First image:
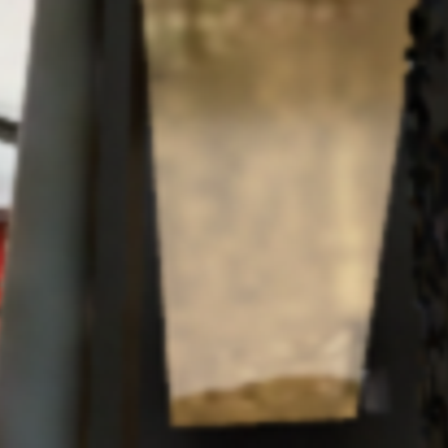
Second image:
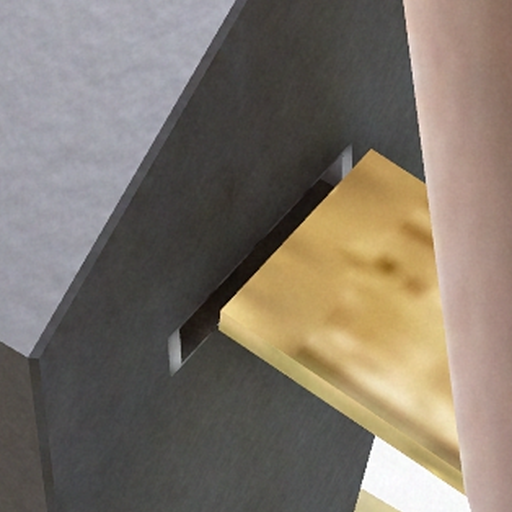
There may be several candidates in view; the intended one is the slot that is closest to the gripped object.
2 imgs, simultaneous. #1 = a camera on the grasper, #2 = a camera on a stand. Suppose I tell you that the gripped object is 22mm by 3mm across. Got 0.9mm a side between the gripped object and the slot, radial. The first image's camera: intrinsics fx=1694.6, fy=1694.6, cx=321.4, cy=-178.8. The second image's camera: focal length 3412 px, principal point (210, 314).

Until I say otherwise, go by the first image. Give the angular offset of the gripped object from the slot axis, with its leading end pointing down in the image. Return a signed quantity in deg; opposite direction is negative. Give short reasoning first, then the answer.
Leading end at (263, 409)
50 mm back along its center line: (271, 216)
If it were straight, that would be at (270, 279)
The difference has a component of 63.9 px up in the image
At about 10.06 px/mm, that's 63.9 / 10.06 = 6.4 mm
Its back end leans asin(6.4 / 50) = 7° that way, so its leading end points down in the image
Answer: 7
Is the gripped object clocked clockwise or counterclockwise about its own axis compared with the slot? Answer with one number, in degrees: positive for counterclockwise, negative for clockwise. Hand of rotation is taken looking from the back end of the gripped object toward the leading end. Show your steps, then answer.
Across its leading end, its midline runs from (171, 414) to (354, 405)
Matched to the slot, that would run from (171, 412) to (354, 406)
So it's rolled about 1° counterclockwise
Answer: 1
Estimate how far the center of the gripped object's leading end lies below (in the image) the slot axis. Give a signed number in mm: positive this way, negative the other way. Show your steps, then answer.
Leading end at (263, 409), slot at (278, 393)
Gap along the axis ≈ 2.2 mm
Pushed straight in, it lands at (263, 414)
Its miss has a component of 20.9 px down in the image
Scale that way ≈ 8.4 px/mm
Offset = 20.9 / 8.4 = 2.5 mm
Answer: 2.5
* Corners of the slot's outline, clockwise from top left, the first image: (180, 376), (374, 369), (376, 410), (180, 417)
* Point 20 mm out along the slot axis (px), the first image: (282, 347)
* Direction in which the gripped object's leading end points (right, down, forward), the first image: [-0.04, 0.64, 0.76]
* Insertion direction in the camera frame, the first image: [-0.04, 0.54, 0.84]
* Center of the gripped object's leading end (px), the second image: (295, 237)
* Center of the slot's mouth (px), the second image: (262, 257)
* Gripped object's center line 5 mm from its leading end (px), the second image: (342, 268)
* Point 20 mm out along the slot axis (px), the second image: (451, 363)
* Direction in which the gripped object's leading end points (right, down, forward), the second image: [-0.79, -0.53, 0.29]
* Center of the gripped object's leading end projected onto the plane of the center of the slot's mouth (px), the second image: (275, 226)
